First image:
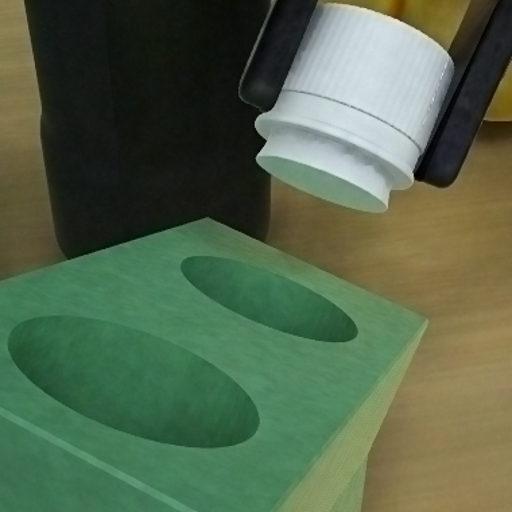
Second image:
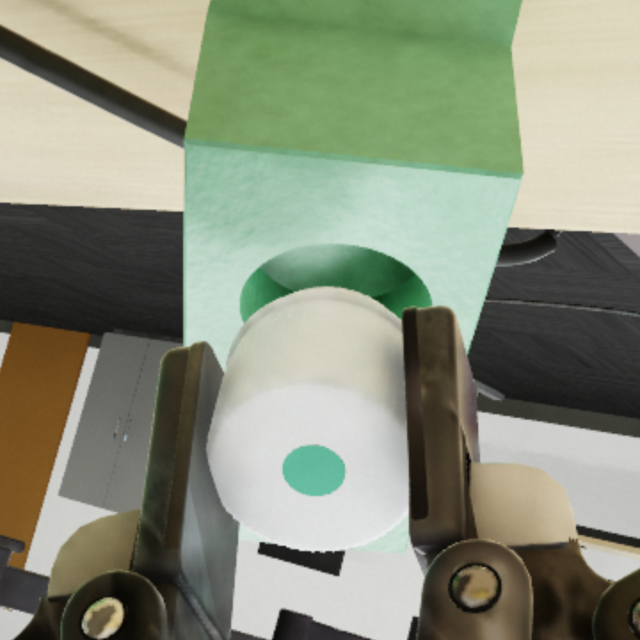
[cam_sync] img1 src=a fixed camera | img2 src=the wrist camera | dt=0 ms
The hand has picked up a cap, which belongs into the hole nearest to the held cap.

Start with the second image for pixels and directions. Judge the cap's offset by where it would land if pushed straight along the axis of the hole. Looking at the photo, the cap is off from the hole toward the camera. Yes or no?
Yes

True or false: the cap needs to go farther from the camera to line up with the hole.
True

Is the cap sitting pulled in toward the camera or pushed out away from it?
Pulled in toward the camera, 12 mm.

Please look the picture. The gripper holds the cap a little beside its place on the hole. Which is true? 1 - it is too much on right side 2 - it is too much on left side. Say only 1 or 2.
2

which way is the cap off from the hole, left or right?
left

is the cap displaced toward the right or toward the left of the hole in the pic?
toward the left

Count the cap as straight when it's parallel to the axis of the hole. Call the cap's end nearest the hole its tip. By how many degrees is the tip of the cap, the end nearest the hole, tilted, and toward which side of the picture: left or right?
3° to the right

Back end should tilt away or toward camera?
away

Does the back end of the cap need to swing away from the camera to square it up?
Yes
